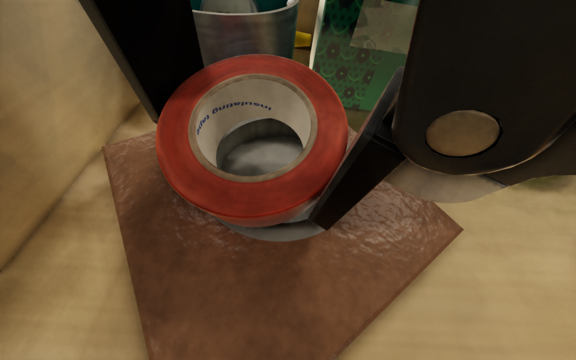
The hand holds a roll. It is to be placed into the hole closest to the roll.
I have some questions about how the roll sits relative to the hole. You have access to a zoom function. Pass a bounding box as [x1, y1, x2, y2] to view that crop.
[70, 30, 360, 320]
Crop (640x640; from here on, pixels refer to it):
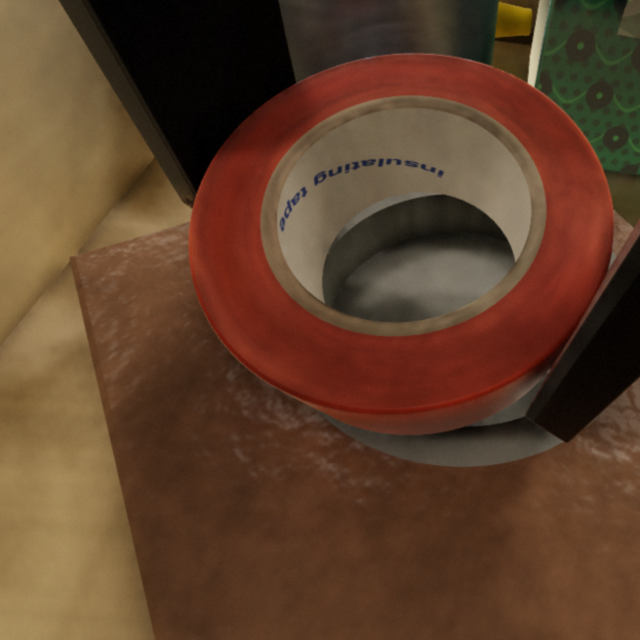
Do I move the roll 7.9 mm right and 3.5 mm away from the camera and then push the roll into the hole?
Not yet. Swing the roll's top 4° right and 14° away from the camera, pivoting on its leading end. Then make that move, and guide it straight in.
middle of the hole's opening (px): (464, 289)
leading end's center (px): (420, 273)
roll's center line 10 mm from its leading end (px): (412, 241)
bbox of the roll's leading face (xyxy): [257, 147, 579, 435]
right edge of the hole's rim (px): (605, 296)
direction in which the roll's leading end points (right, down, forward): [-0.02, 0.34, 0.94]
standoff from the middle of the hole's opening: 8.0 mm
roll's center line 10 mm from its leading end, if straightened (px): (419, 229)
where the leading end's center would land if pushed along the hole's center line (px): (421, 302)
